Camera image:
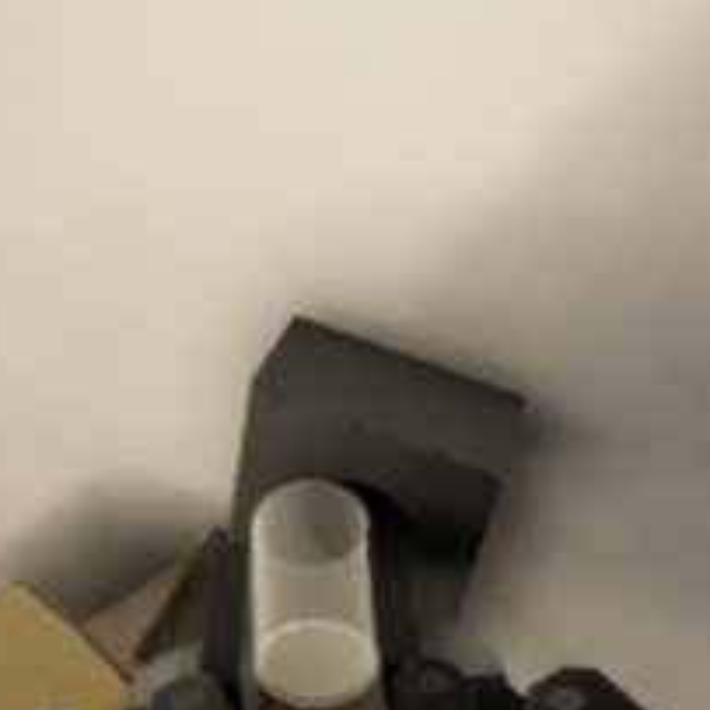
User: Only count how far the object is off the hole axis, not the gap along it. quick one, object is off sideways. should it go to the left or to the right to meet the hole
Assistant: to the right

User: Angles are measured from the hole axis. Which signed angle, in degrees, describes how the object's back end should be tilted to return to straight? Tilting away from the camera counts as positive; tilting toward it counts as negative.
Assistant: +8°

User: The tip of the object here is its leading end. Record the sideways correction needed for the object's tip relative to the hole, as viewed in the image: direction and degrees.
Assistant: Right, 21°
